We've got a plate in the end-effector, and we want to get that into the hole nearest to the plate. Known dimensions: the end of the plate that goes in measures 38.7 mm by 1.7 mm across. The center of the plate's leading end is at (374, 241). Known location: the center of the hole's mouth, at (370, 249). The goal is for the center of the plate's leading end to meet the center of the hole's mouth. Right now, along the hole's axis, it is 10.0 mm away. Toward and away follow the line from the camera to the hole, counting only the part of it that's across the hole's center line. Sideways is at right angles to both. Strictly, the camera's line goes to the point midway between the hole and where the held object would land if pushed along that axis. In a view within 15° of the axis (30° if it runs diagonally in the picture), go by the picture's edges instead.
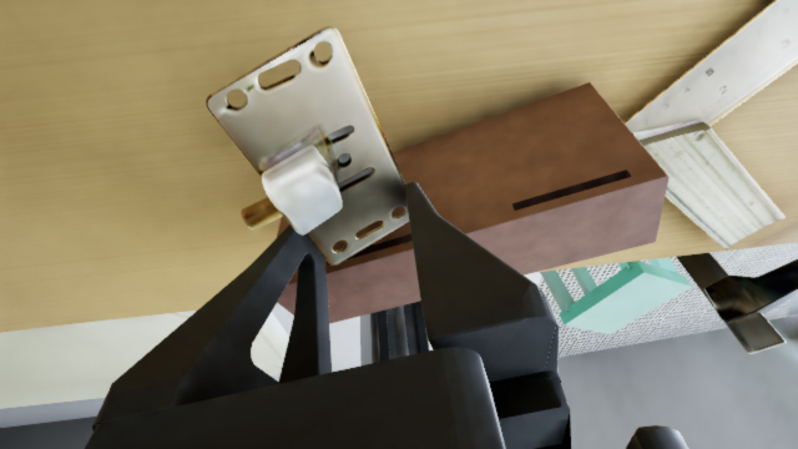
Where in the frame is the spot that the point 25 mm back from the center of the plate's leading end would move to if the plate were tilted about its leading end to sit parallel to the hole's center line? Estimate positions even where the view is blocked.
(344, 198)
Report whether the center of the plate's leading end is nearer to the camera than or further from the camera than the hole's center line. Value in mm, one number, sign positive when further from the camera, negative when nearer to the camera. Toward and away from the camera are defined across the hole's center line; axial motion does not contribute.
-8
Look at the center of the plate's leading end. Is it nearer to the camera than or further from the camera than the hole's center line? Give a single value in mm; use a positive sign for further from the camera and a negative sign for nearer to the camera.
-8
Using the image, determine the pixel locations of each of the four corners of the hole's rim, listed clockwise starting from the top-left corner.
(327, 258), (416, 232), (416, 239), (326, 265)
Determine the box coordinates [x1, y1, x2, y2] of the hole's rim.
[326, 232, 416, 265]
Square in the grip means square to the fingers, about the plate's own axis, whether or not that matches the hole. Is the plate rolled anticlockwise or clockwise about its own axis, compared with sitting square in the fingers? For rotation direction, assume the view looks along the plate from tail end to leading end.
Anticlockwise
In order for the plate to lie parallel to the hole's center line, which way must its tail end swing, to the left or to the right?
Left
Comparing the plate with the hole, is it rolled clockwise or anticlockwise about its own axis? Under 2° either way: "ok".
Anticlockwise
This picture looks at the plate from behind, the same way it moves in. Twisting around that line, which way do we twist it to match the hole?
Clockwise.
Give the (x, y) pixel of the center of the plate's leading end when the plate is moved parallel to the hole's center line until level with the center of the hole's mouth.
(385, 256)
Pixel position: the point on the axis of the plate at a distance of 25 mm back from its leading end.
(348, 195)
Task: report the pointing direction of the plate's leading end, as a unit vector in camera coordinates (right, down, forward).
[0.30, 0.65, 0.70]
